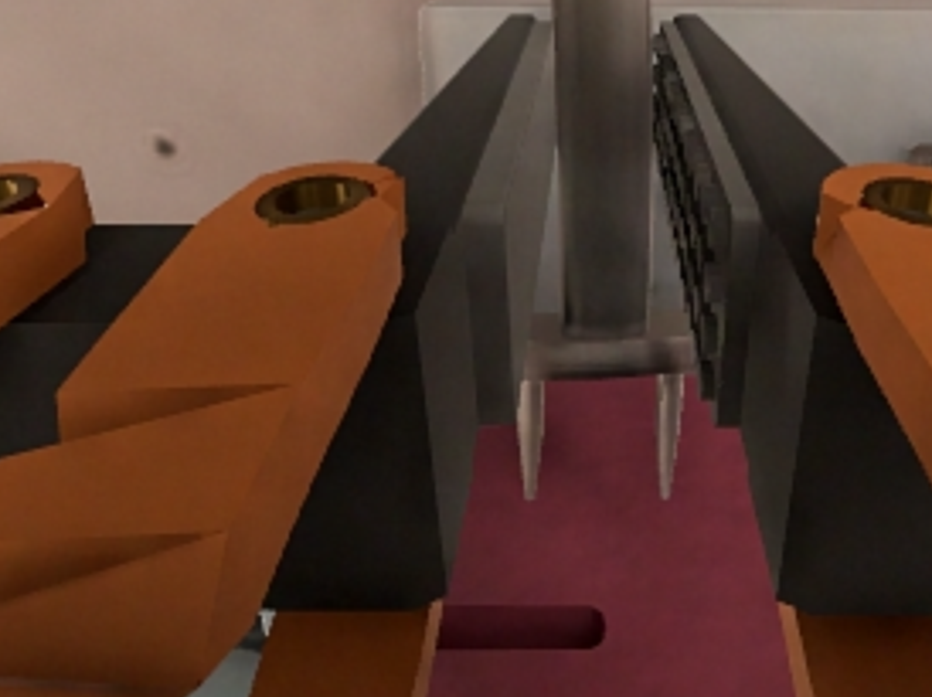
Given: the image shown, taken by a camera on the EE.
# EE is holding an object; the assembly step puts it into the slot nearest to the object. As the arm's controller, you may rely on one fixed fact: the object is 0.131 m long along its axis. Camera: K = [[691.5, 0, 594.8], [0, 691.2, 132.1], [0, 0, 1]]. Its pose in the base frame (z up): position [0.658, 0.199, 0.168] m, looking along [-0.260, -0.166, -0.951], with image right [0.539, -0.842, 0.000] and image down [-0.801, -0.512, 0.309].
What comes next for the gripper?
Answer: Swing the object's back end 7° to the near side, pivoting on its leading end. Move the object 15 mm left and 16 mm to the near side. Then guide it straight in.
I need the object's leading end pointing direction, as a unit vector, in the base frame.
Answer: [-0.83, -0.54, 0.12]
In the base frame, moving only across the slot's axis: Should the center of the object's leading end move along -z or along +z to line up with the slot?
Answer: +z
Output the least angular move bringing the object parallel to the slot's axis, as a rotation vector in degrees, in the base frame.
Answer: [4, -6, 0]
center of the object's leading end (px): [597, 497]
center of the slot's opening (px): [512, 627]
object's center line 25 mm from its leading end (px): [597, 370]
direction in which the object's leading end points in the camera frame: [0.00, 0.98, 0.19]
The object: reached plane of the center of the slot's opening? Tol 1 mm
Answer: no
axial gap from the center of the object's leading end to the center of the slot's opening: 10 mm
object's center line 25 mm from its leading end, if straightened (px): [598, 381]
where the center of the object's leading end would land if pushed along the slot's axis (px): [597, 538]
